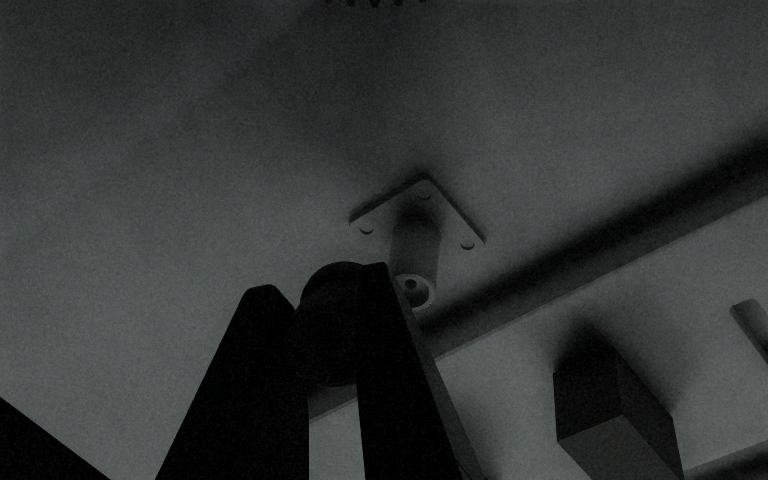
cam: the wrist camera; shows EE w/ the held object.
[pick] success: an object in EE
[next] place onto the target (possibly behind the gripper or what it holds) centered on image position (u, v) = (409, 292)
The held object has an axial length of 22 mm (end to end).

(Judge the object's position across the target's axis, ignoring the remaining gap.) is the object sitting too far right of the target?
no

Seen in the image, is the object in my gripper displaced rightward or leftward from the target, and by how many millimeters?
Leftward, 9 mm

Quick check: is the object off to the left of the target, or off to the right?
It's off to the left.

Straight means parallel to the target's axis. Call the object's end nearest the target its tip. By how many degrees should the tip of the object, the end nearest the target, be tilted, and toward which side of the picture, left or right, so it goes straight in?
6° to the left

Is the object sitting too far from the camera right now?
Yes

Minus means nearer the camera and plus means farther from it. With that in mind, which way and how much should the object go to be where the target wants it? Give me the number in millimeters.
-2 mm

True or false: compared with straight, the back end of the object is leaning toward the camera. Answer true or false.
true

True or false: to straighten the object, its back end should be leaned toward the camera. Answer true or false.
false

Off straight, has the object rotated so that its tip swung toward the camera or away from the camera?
Away from the camera
